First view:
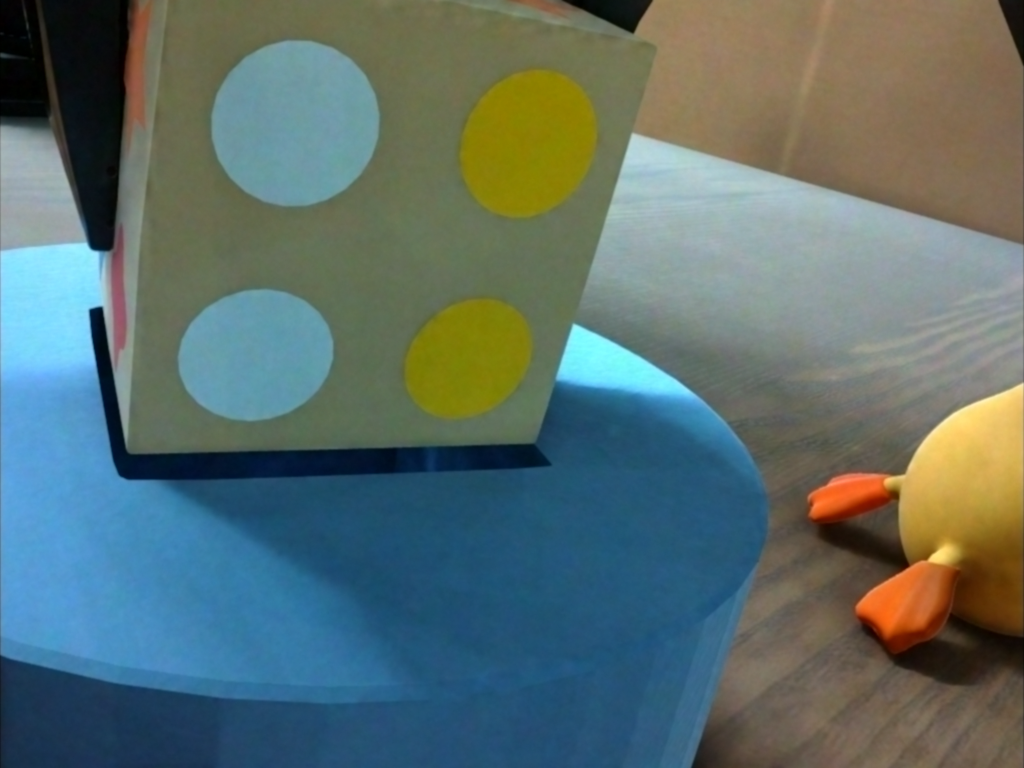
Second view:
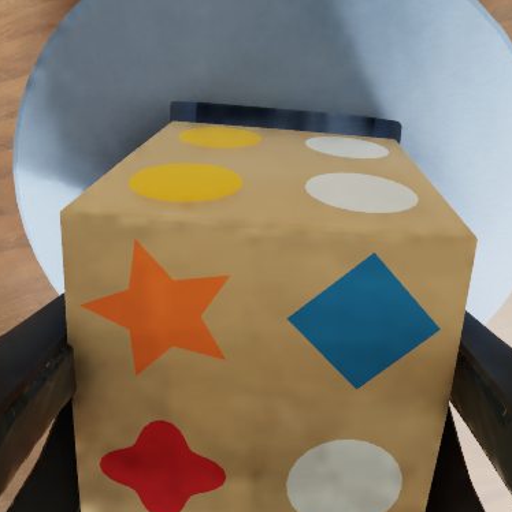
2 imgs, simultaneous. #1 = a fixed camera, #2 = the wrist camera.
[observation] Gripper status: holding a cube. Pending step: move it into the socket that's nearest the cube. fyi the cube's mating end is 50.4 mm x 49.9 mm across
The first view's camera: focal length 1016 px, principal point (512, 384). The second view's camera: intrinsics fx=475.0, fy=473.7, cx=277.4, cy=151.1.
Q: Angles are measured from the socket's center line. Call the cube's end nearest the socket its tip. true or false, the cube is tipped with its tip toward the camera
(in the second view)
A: false
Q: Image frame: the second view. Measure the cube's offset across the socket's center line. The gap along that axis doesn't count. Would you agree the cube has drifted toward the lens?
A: No
